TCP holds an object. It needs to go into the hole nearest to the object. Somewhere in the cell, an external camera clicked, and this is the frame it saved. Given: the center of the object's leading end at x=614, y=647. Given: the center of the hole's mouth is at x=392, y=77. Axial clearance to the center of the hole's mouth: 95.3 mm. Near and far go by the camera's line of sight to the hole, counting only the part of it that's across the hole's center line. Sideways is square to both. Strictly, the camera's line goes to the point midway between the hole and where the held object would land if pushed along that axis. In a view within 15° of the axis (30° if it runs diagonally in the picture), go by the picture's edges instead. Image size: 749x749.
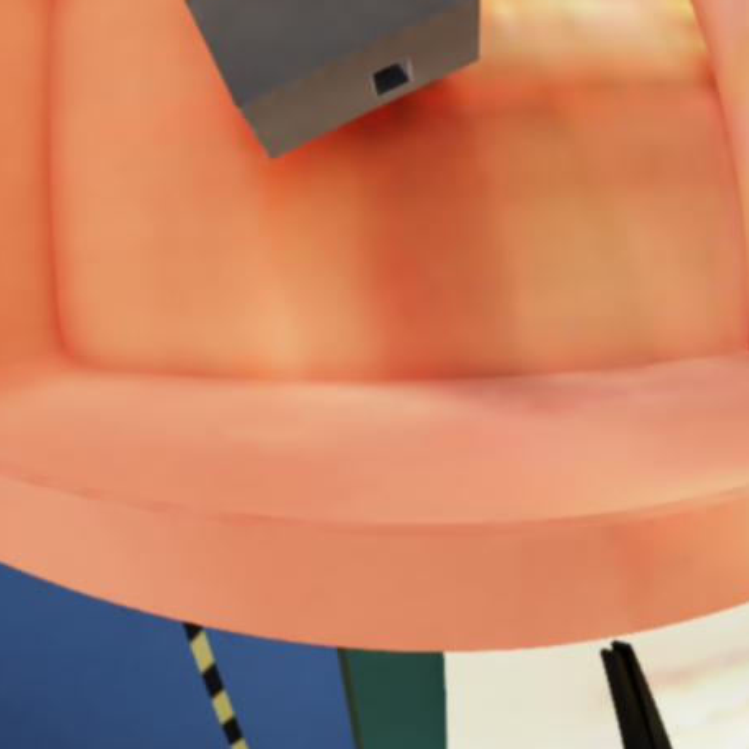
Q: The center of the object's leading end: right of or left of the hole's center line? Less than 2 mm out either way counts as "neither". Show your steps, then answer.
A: Leading end at x=614, y=647, hole at x=392, y=77
Gap along the axis ≈ 95.3 mm
Pushed straight in, it lands at x=363, y=90
Its miss has a component of 30.9 px left
Scale that way ≈ 5.73 px/mm
Offset = 30.9 / 5.73 = 5.4 mm
So: Left

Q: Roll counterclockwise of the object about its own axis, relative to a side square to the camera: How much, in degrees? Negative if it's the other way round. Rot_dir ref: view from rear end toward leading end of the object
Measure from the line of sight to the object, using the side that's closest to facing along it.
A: -23

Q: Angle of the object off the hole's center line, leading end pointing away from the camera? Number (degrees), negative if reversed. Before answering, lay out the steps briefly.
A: Leading end at x=614, y=647
10 mm back along its center line: x=632, y=698
If it were straight, that would be at x=625, y=697
The difference has a component of 4.4 px closer to the camera
At about 3.68 px/mm, that's 4.4 / 3.68 = 1.2 mm
Its rear end leans asin(1.2 / 10) = 7° that way, so its leading end points farther from the camera
So: 7

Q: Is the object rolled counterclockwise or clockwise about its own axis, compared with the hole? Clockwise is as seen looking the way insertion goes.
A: Clockwise

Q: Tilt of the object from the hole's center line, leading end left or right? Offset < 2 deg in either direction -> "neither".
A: Left
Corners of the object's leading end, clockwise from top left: x=598, y=651, x=615, y=639, x=631, y=643, x=614, y=655
